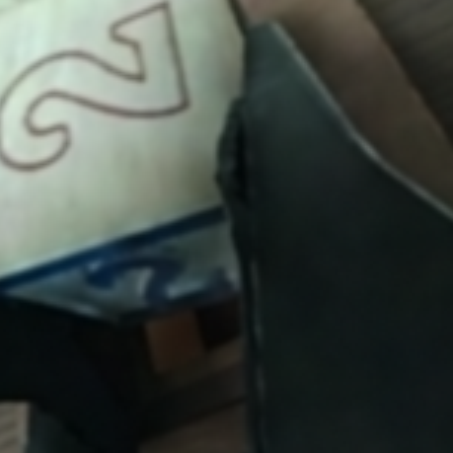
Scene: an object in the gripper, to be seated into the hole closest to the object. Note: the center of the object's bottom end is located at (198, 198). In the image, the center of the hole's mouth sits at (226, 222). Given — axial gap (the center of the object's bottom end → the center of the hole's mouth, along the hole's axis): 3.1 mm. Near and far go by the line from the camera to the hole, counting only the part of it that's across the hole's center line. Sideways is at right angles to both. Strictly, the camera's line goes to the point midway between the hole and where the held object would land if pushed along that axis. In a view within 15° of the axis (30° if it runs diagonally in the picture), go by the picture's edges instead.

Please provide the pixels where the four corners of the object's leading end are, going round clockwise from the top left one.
(97, 139), (271, 74), (327, 272), (120, 331)
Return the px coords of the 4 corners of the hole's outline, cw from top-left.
(114, 183), (288, 88), (378, 274), (155, 375)
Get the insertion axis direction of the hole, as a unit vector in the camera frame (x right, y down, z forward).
[0.43, 0.42, 0.80]
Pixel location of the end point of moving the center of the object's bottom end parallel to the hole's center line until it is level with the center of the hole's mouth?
(208, 206)
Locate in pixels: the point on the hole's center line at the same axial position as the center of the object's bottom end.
(216, 213)
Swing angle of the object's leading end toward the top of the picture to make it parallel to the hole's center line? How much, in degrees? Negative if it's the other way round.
0
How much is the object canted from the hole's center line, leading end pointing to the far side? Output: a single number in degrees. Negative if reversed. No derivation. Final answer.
+9
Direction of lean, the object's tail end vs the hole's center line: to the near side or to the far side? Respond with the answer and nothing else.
near side
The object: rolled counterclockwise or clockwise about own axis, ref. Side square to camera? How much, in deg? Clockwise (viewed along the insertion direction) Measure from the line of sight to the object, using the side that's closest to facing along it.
34° clockwise
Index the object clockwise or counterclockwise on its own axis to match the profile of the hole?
counterclockwise
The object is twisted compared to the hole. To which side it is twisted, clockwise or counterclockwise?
Clockwise
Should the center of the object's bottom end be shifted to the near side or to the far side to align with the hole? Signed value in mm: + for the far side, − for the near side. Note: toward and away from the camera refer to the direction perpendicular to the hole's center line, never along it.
-4
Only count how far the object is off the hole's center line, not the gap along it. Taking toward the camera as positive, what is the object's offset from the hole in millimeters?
-4 mm
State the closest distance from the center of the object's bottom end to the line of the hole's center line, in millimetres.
4
